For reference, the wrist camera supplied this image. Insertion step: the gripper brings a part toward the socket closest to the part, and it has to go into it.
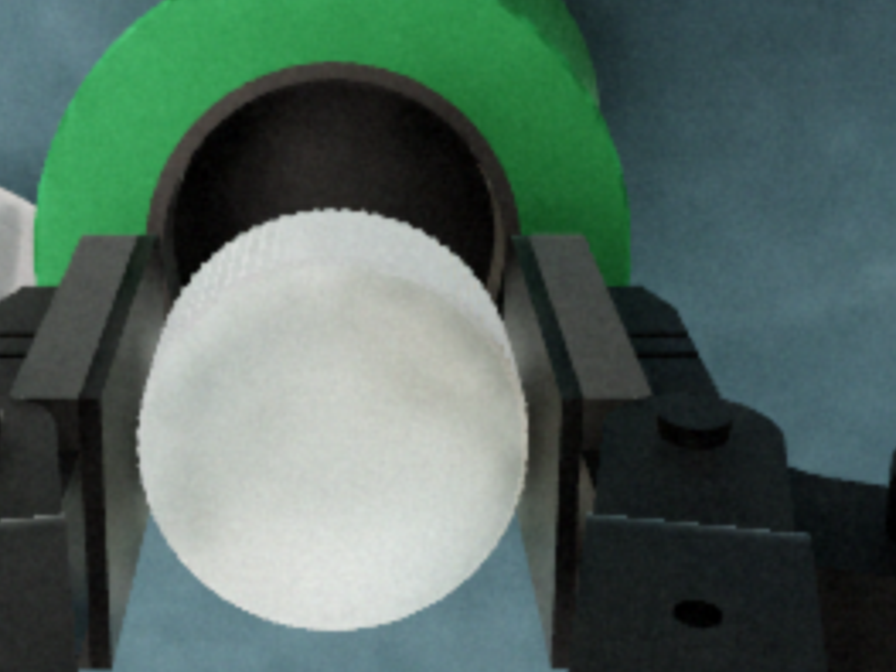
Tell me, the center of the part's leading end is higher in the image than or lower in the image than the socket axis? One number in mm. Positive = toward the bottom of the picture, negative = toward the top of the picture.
+9

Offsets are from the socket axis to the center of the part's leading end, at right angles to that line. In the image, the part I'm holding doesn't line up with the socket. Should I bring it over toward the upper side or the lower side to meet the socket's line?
upper

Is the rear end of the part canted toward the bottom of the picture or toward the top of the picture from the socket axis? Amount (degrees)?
down, 5°

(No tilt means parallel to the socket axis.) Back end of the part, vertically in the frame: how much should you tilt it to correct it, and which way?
5°, up
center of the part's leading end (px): (334, 382)
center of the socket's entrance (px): (333, 249)
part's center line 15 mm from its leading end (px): (333, 439)
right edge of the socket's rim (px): (503, 249)
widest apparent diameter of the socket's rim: 341 px
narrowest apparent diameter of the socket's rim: 336 px
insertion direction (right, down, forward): [-0.02, -0.07, 1.00]

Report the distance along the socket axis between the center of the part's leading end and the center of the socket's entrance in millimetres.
Can't tell exactly from nearly end-on: probably 3 to 22 mm. A look from the side would help.
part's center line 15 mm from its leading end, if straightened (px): (333, 425)
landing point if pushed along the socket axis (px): (335, 341)
